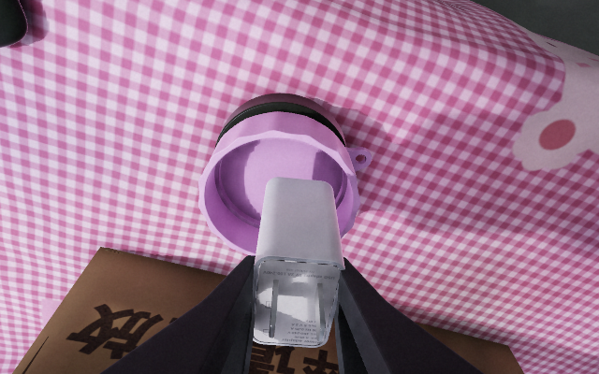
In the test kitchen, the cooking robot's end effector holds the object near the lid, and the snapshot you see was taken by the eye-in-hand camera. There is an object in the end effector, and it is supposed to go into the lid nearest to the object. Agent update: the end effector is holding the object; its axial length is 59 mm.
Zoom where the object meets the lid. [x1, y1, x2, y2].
[140, 24, 490, 374]
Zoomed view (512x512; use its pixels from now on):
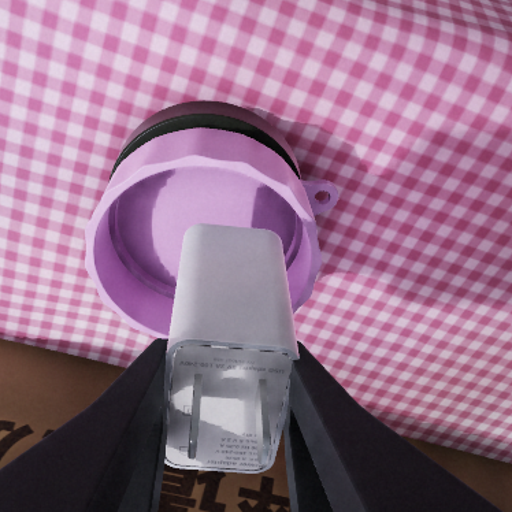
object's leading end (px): (226, 285)
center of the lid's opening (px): (203, 264)
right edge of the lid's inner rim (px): (310, 270)
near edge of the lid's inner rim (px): (207, 165)
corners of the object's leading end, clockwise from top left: (185, 218), (284, 228), (261, 341), (176, 334)
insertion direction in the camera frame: [0.01, -0.55, 0.83]
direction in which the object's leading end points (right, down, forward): [0.00, -0.54, 0.84]
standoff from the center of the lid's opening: 8 mm
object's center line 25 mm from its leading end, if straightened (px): (224, 350)
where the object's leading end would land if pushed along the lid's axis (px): (227, 268)
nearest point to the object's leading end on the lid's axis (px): (201, 280)
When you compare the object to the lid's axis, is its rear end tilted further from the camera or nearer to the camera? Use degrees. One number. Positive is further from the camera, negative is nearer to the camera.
-1
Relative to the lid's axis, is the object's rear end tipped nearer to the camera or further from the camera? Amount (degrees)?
1° nearer
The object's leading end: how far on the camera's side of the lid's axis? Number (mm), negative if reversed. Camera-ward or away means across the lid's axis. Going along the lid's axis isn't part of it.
-1
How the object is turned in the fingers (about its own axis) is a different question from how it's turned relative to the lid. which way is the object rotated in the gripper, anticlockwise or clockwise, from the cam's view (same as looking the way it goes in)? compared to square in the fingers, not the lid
clockwise
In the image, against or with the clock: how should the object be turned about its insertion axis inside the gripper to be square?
against the clock
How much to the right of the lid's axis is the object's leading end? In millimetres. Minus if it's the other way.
7
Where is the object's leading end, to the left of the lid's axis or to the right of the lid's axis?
right
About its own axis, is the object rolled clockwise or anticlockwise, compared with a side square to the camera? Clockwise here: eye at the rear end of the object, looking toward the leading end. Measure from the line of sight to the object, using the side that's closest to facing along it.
clockwise
